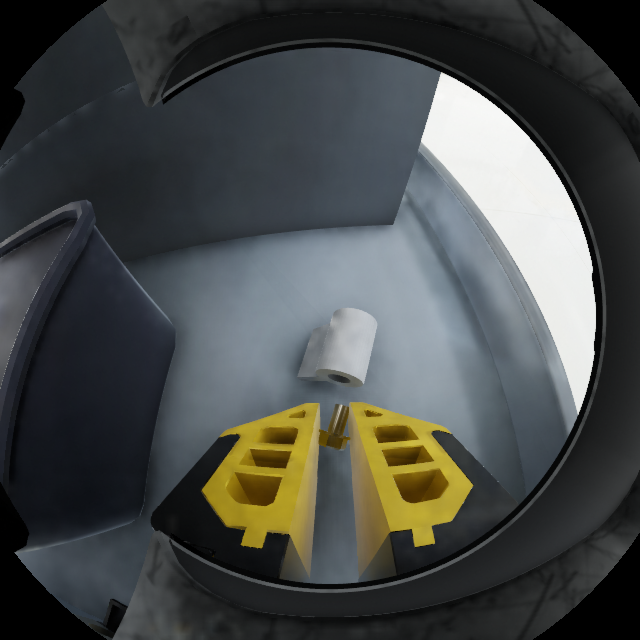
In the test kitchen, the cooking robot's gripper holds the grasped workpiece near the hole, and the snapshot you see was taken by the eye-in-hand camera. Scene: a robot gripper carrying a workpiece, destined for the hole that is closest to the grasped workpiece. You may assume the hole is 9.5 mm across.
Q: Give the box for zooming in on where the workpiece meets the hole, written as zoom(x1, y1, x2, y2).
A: zoom(310, 340, 430, 460)
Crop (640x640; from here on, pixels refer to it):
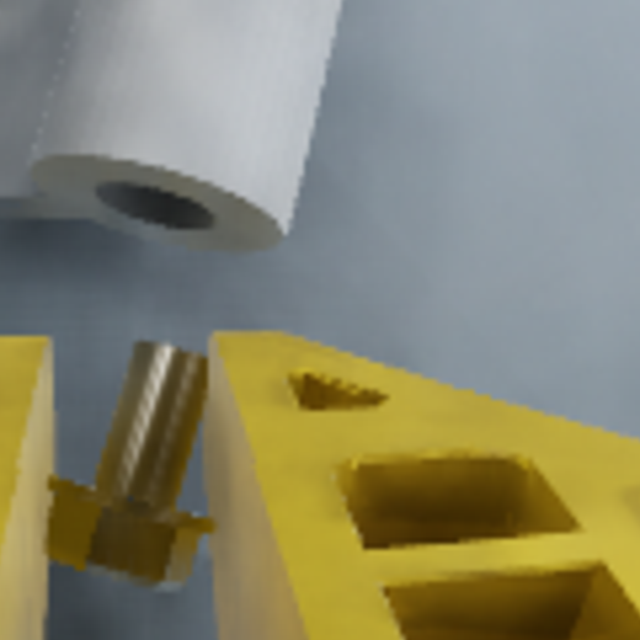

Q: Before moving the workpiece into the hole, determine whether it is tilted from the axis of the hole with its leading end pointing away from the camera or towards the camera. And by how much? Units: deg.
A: 5 degrees towards

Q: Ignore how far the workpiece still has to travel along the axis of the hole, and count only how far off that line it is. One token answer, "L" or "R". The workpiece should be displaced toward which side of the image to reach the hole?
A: L

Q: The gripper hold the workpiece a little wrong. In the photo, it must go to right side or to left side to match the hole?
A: Left side

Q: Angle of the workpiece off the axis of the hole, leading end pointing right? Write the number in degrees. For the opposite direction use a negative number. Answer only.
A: 0
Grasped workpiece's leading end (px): (175, 351)
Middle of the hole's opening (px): (155, 206)
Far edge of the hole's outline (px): (152, 223)
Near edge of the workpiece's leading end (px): (177, 347)
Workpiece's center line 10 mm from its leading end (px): (137, 485)
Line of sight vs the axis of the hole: 74 degrees
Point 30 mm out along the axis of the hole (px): (40, 594)
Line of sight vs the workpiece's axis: 85 degrees
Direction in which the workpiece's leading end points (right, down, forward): [0.28, -0.88, 0.37]
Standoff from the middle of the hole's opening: 11 mm
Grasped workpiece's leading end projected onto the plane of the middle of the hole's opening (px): (212, 214)
